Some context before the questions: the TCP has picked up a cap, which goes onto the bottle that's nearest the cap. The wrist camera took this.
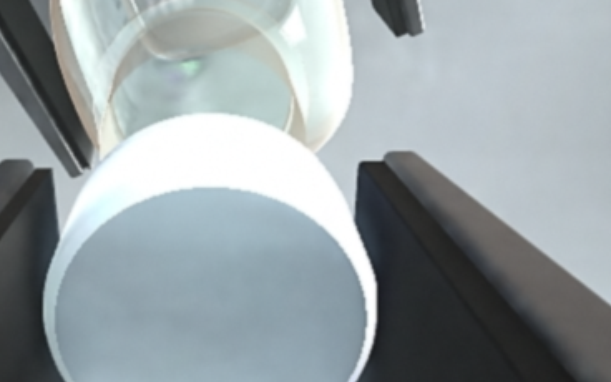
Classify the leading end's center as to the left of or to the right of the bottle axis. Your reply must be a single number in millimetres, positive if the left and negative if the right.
-0.5
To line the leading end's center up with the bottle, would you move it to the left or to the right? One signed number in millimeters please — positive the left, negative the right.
0.5
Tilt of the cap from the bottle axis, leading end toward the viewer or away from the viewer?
Away
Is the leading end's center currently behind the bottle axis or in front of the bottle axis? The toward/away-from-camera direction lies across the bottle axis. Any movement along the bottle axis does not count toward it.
Behind
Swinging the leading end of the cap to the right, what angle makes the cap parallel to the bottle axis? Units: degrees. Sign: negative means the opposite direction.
-1
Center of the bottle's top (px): (203, 149)
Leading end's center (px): (209, 249)
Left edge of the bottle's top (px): (99, 153)
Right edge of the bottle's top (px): (307, 146)
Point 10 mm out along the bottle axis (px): (203, 176)
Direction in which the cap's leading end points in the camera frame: [0.01, -0.47, 0.88]
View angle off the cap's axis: 26°
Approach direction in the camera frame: [-0.01, -0.53, 0.85]
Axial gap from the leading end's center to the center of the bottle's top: 23.1 mm
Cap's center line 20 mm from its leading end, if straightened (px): (213, 340)
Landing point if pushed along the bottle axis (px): (207, 177)
